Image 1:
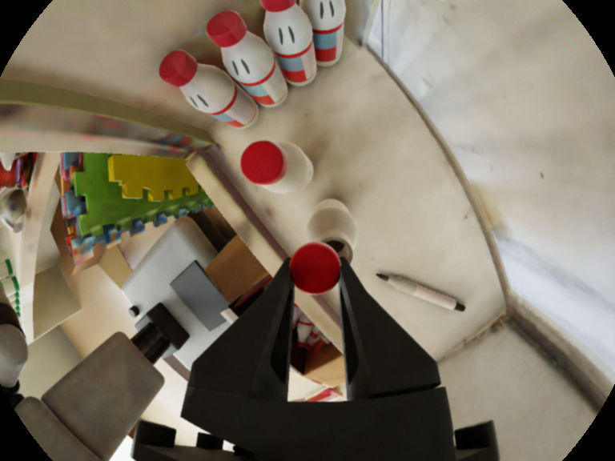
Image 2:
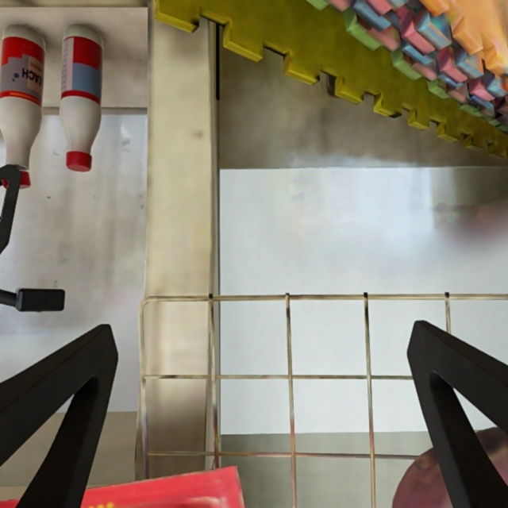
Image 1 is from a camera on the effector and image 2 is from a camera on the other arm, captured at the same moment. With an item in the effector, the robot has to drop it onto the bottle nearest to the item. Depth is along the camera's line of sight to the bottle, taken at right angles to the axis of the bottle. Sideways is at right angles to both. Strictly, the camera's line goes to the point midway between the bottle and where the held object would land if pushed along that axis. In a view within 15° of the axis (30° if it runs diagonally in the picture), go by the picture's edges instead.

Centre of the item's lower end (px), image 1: (315, 265)
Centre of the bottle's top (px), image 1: (333, 255)
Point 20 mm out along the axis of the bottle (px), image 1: (334, 268)
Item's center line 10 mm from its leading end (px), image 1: (315, 268)
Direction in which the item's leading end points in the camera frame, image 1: [0.05, 0.01, 1.00]
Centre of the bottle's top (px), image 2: (17, 167)
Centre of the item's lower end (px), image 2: (15, 173)
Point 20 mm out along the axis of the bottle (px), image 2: (16, 185)
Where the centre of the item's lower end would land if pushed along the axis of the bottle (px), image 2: (15, 164)
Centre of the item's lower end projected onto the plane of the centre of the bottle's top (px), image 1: (316, 259)
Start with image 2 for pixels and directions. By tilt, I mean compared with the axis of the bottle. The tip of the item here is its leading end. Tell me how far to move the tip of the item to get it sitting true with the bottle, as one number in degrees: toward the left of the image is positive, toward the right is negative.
-12°
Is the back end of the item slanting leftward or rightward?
It slants rightward.
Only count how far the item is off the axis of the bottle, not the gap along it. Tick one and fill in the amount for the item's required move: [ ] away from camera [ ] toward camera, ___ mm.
Away from camera, 9.7 mm
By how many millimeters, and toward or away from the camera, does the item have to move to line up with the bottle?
9.7 mm away from the camera.
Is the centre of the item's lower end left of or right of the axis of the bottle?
Left
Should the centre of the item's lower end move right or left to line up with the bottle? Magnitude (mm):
Right, 1.8 mm
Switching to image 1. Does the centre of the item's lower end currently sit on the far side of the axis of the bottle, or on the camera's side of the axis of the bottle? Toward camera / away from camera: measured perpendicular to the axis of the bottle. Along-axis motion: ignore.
Far side
